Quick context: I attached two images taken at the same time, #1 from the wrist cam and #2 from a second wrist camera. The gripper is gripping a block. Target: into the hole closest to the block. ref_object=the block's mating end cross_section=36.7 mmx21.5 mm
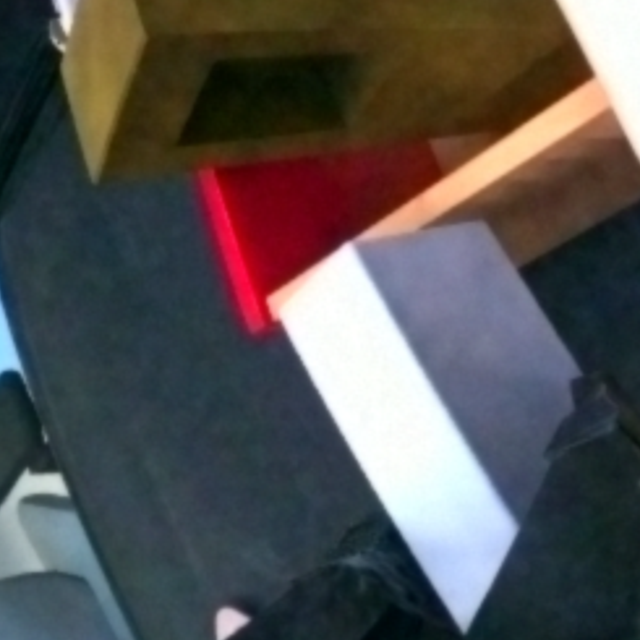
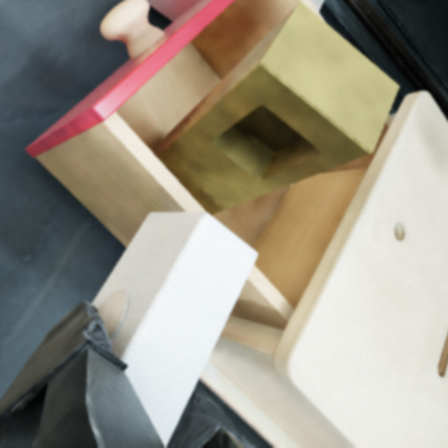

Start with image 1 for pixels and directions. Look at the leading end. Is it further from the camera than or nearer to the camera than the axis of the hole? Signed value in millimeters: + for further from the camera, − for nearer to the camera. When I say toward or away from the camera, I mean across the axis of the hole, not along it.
+4.5

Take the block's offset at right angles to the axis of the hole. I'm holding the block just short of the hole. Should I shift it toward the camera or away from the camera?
I should shift it toward the camera.

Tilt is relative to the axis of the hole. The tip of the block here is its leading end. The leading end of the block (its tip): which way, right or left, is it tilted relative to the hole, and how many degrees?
Left, 3°

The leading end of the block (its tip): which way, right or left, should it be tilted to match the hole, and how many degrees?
Right, 3°

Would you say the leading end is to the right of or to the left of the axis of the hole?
Right

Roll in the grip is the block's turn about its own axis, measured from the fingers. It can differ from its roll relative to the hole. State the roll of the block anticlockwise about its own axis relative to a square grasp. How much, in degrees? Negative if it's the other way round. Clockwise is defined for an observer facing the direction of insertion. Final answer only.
+9

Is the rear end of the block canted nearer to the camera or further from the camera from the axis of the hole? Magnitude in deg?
0°

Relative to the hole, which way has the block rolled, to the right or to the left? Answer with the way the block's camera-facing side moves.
Right

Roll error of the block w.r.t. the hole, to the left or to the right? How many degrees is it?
12° right
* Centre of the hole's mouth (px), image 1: (291, 98)
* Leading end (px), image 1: (385, 262)
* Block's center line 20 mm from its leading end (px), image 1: (444, 362)
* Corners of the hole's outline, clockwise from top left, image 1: (215, 59), (406, 51), (350, 127), (174, 147)
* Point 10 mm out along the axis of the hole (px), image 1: (312, 142)
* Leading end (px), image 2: (200, 230)
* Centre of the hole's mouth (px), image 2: (260, 147)
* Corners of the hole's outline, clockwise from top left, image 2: (209, 143), (261, 103), (323, 153), (259, 181)
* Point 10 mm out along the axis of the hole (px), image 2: (247, 170)
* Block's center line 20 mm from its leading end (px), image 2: (166, 290)
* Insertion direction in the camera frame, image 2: [0.48, -0.73, 0.50]
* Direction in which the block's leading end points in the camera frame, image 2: [0.47, -0.76, 0.45]
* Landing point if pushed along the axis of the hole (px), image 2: (249, 147)
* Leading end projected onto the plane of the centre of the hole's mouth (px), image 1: (308, 103)
